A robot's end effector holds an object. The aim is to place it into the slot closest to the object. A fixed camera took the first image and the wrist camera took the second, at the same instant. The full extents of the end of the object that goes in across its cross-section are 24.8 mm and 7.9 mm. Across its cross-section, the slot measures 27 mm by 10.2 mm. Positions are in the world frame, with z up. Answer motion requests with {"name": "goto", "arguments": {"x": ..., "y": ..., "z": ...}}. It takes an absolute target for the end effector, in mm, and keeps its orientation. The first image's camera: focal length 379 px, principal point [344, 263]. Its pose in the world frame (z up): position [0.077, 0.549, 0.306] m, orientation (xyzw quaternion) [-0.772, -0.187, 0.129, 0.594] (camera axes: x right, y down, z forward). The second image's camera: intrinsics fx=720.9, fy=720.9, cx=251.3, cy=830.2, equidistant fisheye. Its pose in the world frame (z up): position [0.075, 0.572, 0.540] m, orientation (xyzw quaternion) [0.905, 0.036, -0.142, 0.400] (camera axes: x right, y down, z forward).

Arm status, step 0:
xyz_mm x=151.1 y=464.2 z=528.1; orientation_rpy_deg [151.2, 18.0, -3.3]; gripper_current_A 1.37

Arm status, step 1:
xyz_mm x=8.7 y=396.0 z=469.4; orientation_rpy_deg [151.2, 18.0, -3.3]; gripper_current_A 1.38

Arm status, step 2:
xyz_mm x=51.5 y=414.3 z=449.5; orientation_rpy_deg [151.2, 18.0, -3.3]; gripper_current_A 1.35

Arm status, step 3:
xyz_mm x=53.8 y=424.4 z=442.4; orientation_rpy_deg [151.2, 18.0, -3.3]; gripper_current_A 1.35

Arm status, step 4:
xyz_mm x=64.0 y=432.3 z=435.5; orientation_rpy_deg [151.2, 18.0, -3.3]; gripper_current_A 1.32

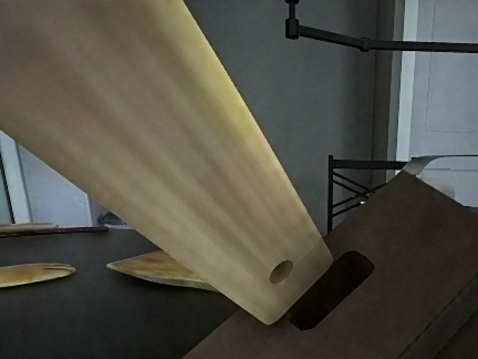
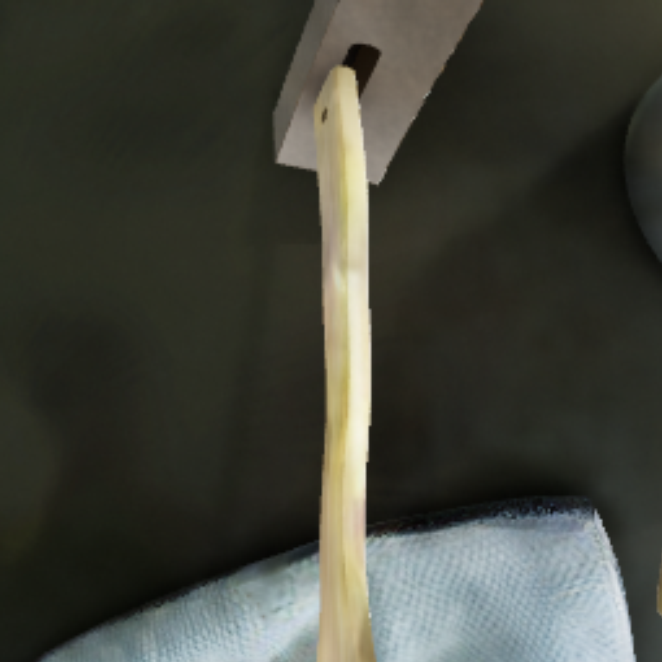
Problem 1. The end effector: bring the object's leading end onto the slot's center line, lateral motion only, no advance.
{"name": "goto", "arguments": {"x": 71.2, "y": 435.5, "z": 436.7}}

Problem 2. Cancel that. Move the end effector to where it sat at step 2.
{"name": "goto", "arguments": {"x": 51.5, "y": 414.3, "z": 449.5}}
